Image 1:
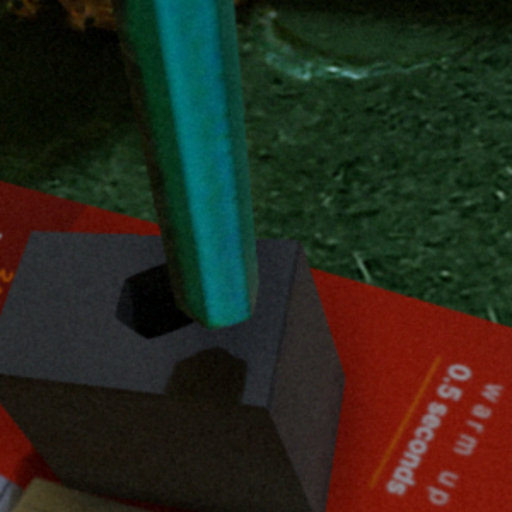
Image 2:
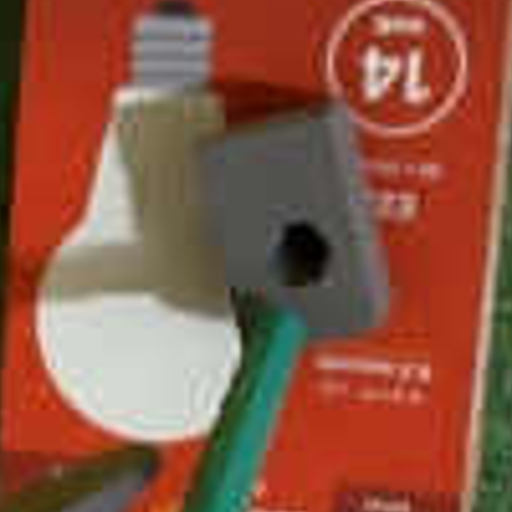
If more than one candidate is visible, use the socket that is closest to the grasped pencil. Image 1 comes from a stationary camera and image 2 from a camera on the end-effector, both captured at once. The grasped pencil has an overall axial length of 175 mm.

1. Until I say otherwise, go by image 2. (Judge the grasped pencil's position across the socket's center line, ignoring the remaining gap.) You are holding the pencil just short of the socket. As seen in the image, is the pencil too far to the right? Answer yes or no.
No
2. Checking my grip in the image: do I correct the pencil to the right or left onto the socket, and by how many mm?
Right, 1.5 mm
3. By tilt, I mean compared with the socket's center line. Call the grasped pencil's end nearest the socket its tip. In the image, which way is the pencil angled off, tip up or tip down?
Tip up
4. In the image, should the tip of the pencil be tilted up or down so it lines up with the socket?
down
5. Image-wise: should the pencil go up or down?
Up
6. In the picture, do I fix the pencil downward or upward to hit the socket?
Fix it upward in the picture.
